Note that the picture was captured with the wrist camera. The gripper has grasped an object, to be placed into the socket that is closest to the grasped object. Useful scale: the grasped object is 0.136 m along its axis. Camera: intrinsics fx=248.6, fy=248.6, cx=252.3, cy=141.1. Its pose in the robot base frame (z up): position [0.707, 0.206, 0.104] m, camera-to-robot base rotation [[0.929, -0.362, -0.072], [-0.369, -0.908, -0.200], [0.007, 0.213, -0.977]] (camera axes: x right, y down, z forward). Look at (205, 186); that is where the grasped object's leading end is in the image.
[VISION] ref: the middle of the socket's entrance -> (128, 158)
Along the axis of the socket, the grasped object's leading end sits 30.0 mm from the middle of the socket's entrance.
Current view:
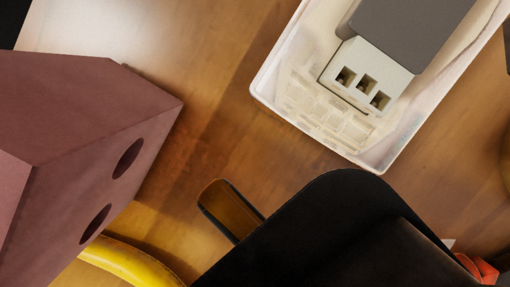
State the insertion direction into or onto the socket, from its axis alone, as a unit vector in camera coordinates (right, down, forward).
[-0.85, -0.51, -0.12]

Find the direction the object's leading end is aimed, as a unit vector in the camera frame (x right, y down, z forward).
[-0.69, -0.72, -0.07]

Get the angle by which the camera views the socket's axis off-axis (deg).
76°

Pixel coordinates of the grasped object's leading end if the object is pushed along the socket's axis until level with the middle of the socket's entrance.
(137, 148)

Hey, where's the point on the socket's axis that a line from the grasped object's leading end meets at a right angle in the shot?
(199, 197)

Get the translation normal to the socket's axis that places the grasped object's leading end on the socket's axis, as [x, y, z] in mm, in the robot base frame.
[-2.9, -2.2, 3.3]

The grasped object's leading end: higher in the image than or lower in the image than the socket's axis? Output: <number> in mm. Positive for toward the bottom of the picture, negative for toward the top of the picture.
-4.7

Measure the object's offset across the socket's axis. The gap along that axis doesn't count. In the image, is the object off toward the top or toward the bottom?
Top

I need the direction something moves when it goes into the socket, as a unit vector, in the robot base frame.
[-0.60, 0.80, 0.00]

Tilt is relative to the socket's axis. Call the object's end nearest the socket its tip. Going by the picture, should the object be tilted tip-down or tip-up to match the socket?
tip-down

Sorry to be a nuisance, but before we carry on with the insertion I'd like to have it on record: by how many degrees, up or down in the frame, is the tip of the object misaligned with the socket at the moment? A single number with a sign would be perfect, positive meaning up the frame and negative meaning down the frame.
+15°

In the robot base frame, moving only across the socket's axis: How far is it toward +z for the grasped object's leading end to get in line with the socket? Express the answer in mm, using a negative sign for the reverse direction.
3.3
